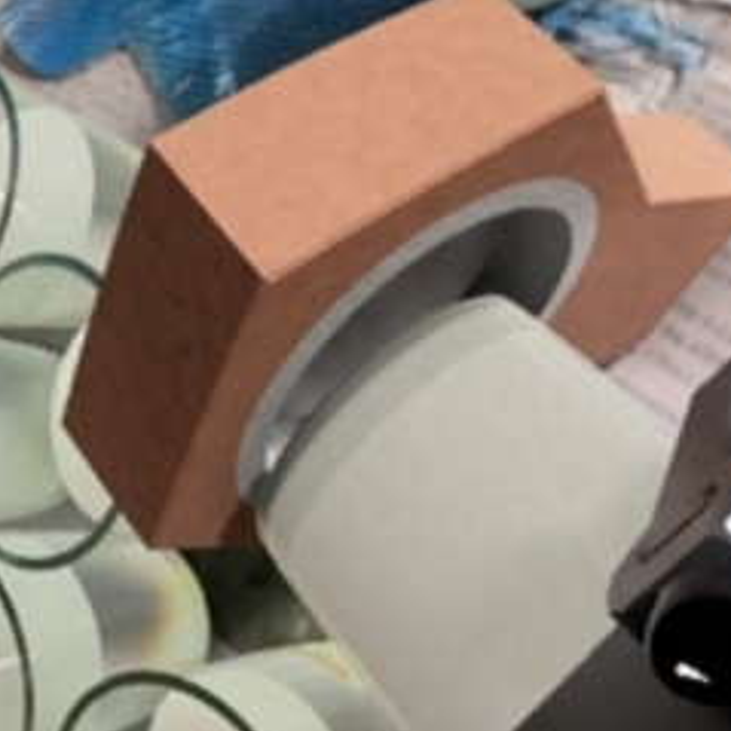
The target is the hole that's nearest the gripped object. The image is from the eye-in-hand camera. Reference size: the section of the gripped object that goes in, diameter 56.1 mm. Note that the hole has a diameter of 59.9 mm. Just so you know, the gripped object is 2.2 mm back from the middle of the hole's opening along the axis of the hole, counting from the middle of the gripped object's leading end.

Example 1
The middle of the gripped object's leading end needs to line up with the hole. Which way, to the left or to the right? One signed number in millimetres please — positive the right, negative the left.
+11.2
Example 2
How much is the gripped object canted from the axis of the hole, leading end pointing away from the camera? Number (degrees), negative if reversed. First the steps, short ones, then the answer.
If it were straight, the gripped object would be seen about 71° from end-on
It's seen about 72° from end-on
Its back end leans 72 - 71 = 1° further from the camera, so its leading end points nearer to the camera
So: -1
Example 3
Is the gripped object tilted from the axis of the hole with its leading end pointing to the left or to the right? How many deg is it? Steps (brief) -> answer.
Leading end at (384, 418)
30 mm back along its center line: (517, 558)
If it were straight, that would be at (510, 562)
The difference has a component of 7.7 px to the right
At about 6.71 px/mm, that's 7.7 / 6.71 = 1.1 mm
Its back end leans asin(1.1 / 30) = 2° that way, so its leading end points to the left
So: Left, 2°
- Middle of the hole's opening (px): (426, 355)
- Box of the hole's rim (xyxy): [266, 206, 573, 489]
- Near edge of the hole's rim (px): (378, 288)
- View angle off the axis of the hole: 70°
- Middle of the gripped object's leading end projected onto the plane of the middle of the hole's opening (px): (375, 408)
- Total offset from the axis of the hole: 11.5 mm
